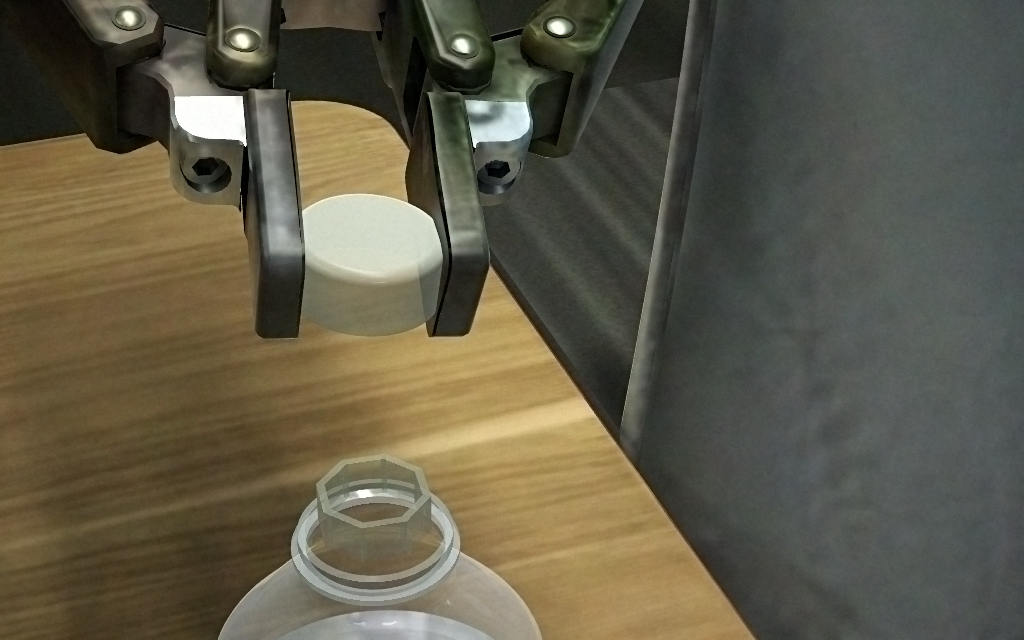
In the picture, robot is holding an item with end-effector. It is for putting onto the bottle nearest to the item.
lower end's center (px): [363, 290]
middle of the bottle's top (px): [373, 489]
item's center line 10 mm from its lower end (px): [368, 239]
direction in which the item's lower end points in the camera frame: [-0.12, 0.81, 0.58]
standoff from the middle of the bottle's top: 38.5 mm
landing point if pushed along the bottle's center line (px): [369, 473]
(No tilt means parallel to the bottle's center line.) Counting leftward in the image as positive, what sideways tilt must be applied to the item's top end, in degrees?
5.7°
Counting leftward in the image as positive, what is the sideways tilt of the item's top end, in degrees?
-5.7°
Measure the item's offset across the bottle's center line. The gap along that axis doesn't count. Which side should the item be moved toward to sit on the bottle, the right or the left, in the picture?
right
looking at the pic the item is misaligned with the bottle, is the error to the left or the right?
to the left
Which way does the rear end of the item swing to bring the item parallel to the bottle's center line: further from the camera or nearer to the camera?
further
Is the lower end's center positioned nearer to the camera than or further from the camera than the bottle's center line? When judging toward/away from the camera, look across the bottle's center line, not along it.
further
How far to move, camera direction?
4.6 mm toward the camera.
